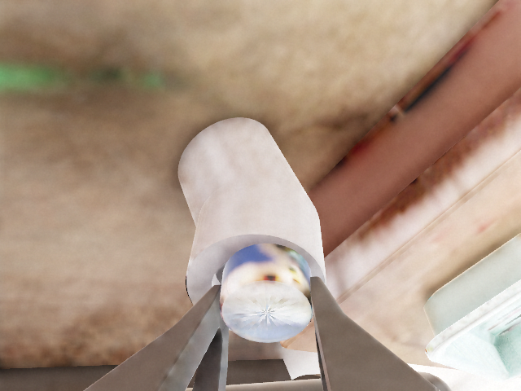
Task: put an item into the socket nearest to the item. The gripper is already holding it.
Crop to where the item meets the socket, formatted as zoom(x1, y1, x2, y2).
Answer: zoom(220, 170, 420, 370)
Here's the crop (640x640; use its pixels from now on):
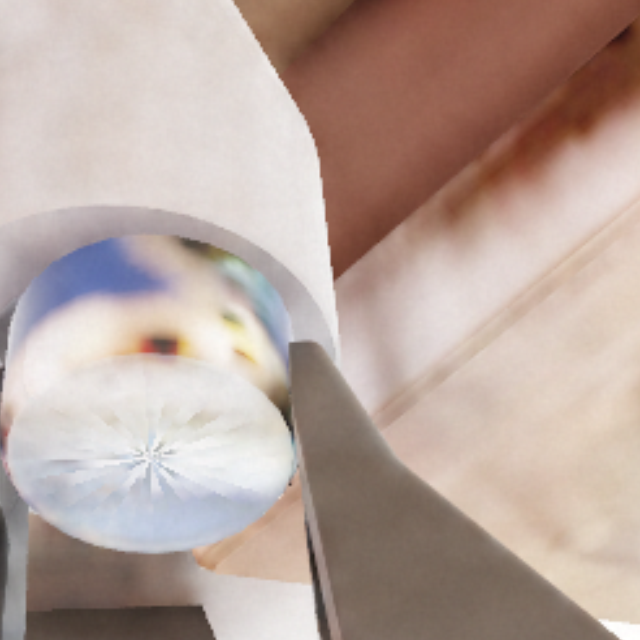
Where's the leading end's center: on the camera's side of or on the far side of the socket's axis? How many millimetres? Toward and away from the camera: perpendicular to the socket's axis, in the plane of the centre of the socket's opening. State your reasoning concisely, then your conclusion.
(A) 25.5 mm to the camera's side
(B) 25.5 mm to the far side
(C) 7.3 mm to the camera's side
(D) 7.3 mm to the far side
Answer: Leading end at (150, 343), socket at (115, 378)
Gap along the axis ≈ 2.0 mm
Pushed straight in, it lands at (151, 330)
Its miss has a component of 49.5 px towards the camera
Scale that way ≈ 6.75 px/mm
Offset = 49.5 / 6.75 = 7.3 mm
So: C
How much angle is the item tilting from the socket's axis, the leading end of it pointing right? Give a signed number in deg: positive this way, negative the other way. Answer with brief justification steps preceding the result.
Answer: Leading end at (150, 343)
10 mm back along its center line: (149, 413)
If it were straight, that would be at (149, 413)
The difference has a component of 0.4 px right
At about 9.92 px/mm, that's 0.4 / 9.92 = 0.0 mm
Its tail end leans asin(0.0 / 10) = 0° that way
So: 0
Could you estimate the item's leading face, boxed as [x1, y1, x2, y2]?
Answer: [10, 235, 291, 442]
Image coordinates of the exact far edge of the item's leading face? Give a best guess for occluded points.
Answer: (146, 443)
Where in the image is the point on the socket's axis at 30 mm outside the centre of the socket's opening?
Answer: (103, 608)
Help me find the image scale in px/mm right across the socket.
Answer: 9.1
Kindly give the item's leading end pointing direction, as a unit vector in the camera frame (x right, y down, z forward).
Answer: [0.02, -0.56, 0.83]
